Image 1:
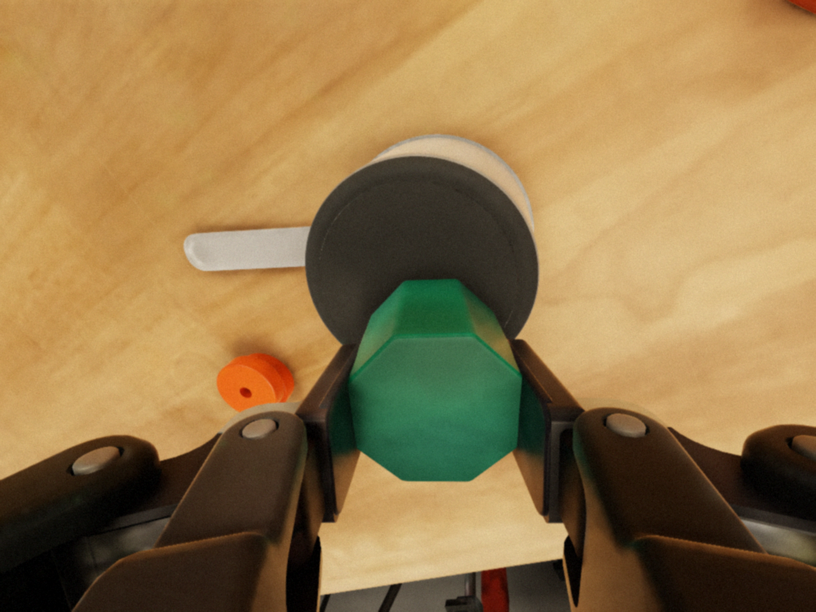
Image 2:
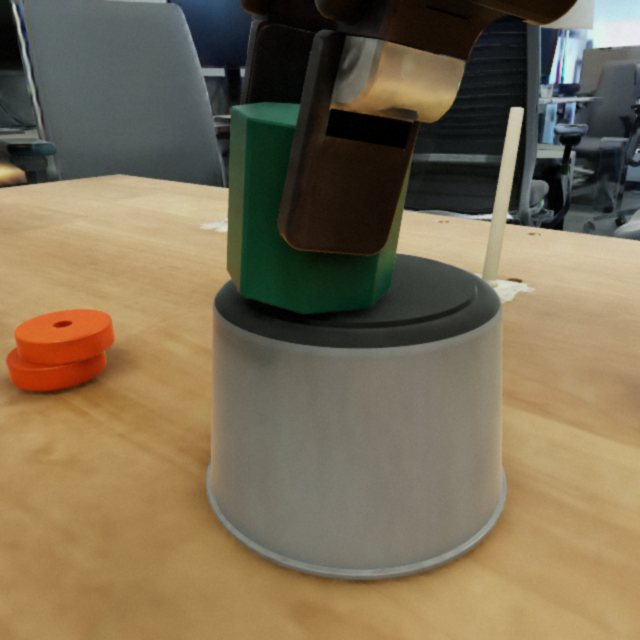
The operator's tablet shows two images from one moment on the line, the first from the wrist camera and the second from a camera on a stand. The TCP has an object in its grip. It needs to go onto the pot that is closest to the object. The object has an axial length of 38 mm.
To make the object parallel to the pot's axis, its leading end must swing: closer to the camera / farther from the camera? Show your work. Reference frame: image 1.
Leading end at (431, 336)
30 mm back along its center line: (434, 393)
If it were straight, that would be at (417, 400)
The difference has a component of 10.9 px closer to the camera
At about 3.38 px/mm, that's 10.9 / 3.38 = 3.2 mm
Its back end leans asin(3.2 / 30) = 6° that way, so its leading end points farther from the camera
So: closer

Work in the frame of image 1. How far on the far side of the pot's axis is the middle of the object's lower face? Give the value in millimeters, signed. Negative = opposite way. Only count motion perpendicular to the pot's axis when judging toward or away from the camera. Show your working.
Image 1: leading end at (431, 336), pot at (413, 287)
Image 2: leading end at (308, 278), pot at (355, 280)
Let g be the gap along the axis, d the offset away from image 1's camera, and s the offset to the right in image 1
s ≈ 10.0 mm
In image 1 it looks 11.9 mm out along the axis: 0.4 g + 0.91 d - 0.11 s = 11.9
In image 2 it looks 0.3 mm out along the axis: 0.96 g - 0.03 d - 0.29 s = 0.3
Solving: g = 3.7 mm, d = 12.6 mm
So: 12.6

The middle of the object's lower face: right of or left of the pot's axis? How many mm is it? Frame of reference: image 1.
10.0 mm right

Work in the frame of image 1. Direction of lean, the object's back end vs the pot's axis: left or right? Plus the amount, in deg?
6 deg right
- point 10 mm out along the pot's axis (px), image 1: (407, 300)
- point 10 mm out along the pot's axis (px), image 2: (355, 242)
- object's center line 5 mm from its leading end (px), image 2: (310, 259)
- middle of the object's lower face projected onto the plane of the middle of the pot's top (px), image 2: (308, 293)
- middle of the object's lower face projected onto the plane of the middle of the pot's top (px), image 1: (433, 330)
